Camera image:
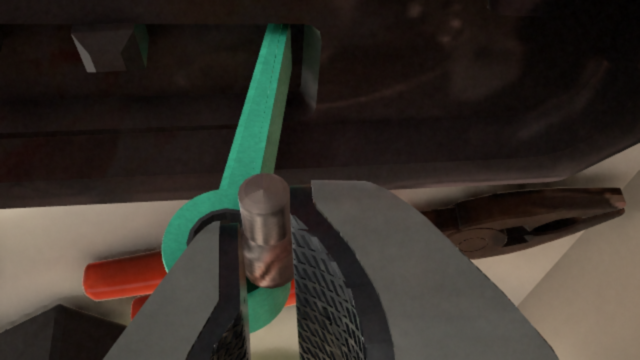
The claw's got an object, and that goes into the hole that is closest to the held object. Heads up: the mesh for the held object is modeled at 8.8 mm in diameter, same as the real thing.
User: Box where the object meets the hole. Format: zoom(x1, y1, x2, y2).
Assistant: zoom(160, 100, 420, 360)
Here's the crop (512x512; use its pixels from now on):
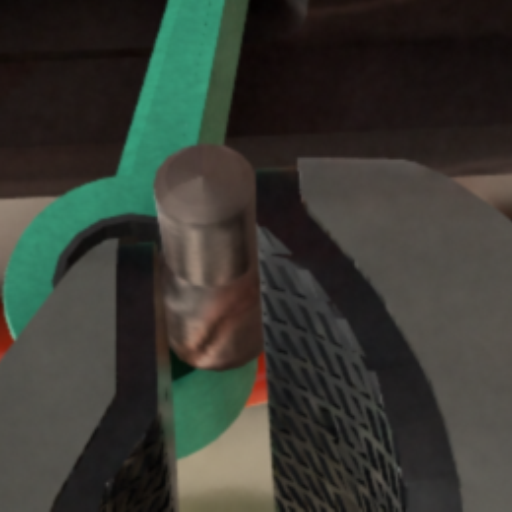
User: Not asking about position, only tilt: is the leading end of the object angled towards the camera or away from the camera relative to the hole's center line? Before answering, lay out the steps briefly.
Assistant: If it were straight, the object would be seen about 26° from end-on
It's seen about 32° from end-on
Its rear end leans 32 - 26 = 6° away from the camera, so its leading end points towards the camera
Answer: Towards
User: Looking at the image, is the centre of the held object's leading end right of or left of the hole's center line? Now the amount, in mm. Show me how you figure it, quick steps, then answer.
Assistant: Leading end at [220, 329], hole at [128, 278]
Gap along the axis ≈ 0.8 mm
Pushed straight in, it lands at [221, 334]
Its miss has a component of 82.0 px right
Scale that way ≈ 12.15 px/mm
Offset = 82.0 / 12.15 = 6.7 mm
Answer: 6.7 mm right
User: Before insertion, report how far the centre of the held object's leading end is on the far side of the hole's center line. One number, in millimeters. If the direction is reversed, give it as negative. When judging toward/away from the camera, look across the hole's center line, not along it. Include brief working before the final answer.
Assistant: Leading end at [220, 329], hole at [128, 278]
Gap along the axis ≈ 0.8 mm
Pushed straight in, it lands at [221, 334]
Its miss has a component of 72.1 px towards the camera
Scale that way ≈ 10.74 px/mm
Offset = 72.1 / 10.74 = 6.7 mm
Answer: -6.7
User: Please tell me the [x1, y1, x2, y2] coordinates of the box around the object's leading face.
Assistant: [165, 283, 275, 378]
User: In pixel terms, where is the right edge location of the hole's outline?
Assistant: [194, 266]
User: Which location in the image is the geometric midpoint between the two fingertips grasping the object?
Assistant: [211, 232]
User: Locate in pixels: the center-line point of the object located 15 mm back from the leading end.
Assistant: [208, 220]
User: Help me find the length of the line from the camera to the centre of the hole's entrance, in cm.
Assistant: 11.4 cm
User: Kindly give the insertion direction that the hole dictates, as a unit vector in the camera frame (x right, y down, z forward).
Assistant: [-0.01, 0.55, 0.84]
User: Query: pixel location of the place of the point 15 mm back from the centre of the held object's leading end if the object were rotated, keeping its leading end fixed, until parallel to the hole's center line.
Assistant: [210, 237]
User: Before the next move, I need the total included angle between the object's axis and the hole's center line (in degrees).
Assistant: 6
